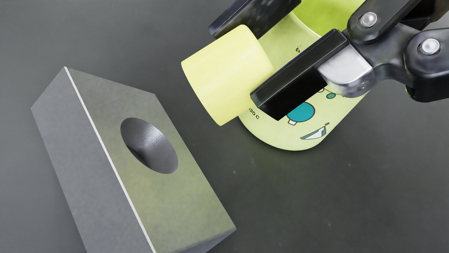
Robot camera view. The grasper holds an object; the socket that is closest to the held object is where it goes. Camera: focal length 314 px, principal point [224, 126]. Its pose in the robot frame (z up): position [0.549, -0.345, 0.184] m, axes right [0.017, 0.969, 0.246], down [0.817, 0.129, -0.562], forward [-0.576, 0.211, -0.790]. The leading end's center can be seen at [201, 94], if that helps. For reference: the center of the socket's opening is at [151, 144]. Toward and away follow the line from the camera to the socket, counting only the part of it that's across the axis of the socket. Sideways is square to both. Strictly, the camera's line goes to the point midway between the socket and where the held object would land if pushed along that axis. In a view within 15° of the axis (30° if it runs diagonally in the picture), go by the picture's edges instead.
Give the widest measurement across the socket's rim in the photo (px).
72 px
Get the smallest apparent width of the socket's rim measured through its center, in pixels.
36 px
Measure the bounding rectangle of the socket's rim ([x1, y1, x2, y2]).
[120, 117, 178, 173]
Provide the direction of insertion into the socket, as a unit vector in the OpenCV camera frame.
[-0.71, 0.64, 0.30]
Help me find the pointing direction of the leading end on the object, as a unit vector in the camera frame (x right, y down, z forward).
[-0.85, 0.51, 0.11]
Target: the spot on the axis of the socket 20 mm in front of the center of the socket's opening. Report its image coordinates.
[180, 116]
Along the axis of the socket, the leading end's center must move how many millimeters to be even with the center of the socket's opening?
34 mm
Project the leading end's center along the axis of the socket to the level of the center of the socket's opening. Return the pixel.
[149, 145]
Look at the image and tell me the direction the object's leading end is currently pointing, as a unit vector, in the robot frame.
[0.34, -0.74, -0.59]
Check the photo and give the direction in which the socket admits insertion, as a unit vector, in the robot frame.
[0.34, -0.54, -0.77]
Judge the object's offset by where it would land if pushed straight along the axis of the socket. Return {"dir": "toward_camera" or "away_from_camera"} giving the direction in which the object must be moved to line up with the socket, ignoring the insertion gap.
{"dir": "away_from_camera"}
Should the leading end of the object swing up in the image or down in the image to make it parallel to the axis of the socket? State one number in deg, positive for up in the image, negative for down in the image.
-12
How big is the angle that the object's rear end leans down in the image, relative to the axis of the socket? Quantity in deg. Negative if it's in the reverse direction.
+12
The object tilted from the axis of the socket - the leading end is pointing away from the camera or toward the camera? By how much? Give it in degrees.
Toward, 9°
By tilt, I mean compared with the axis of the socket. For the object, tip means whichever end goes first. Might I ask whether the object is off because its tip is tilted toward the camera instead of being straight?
Yes
